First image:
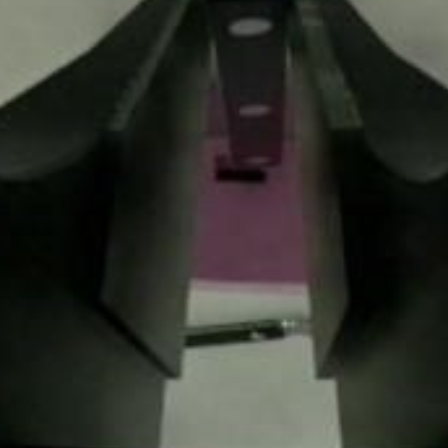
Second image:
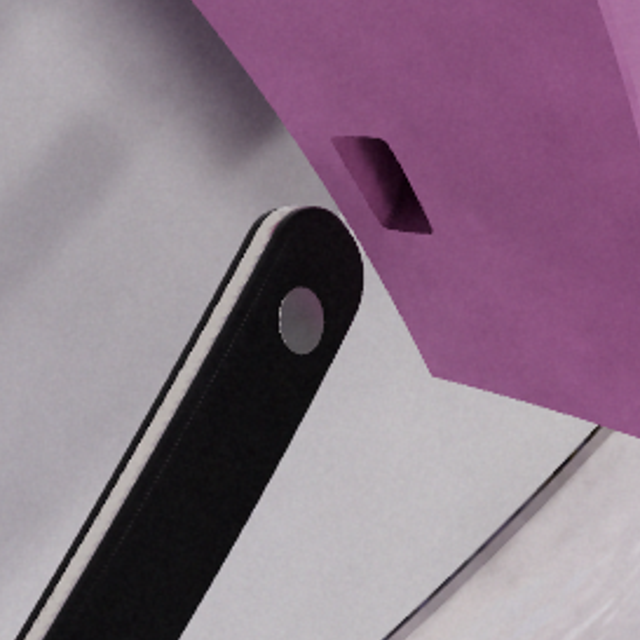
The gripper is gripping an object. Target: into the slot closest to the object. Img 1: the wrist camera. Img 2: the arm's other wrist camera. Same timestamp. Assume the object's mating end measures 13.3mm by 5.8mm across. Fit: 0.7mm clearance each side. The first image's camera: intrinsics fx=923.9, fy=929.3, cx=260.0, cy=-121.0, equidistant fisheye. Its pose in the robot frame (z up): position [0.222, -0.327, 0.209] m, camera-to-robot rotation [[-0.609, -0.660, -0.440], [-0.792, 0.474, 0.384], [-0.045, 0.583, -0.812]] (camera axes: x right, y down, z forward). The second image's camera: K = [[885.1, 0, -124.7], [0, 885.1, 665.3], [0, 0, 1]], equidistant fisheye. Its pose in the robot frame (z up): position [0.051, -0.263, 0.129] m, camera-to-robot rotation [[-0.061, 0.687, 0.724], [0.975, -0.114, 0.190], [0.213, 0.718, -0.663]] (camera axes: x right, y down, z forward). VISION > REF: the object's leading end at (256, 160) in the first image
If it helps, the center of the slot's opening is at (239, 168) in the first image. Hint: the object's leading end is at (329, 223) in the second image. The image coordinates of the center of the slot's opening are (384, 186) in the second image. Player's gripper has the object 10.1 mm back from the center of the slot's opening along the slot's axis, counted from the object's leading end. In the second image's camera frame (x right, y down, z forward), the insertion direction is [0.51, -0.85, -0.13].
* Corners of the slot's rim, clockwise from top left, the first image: (213, 154), (267, 157), (266, 182), (211, 180)
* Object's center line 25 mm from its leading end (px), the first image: (255, 137)
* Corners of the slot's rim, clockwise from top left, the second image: (326, 135), (385, 137), (436, 236), (382, 229)
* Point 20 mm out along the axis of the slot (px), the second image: (313, 328)
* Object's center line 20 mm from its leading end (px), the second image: (245, 382)
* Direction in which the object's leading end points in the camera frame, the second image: [0.51, -0.85, -0.14]
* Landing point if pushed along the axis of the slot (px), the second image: (363, 154)
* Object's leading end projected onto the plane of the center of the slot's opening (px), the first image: (257, 168)
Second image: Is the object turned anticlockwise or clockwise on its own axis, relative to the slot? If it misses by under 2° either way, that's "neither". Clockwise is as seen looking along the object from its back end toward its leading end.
Anticlockwise
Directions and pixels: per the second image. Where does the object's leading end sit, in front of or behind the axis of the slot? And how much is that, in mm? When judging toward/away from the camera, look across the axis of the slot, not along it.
3 mm in front
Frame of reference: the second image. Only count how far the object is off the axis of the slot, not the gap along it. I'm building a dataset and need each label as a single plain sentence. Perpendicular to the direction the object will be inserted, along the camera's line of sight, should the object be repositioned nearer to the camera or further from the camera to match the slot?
It should be repositioned further from the camera.
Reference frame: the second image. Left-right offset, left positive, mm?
3 mm
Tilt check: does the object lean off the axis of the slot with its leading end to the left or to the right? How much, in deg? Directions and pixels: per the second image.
0°
